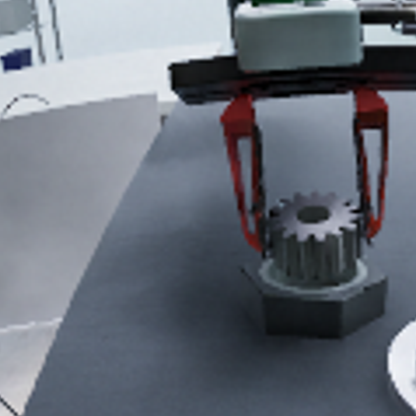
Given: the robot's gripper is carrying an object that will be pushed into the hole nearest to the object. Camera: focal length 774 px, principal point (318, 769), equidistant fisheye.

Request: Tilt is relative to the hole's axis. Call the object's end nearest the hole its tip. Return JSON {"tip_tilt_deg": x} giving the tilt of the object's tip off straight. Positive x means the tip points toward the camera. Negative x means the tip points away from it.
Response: {"tip_tilt_deg": -14}
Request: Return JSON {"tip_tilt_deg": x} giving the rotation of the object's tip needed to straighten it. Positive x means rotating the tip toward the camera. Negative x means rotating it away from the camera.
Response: {"tip_tilt_deg": 14}
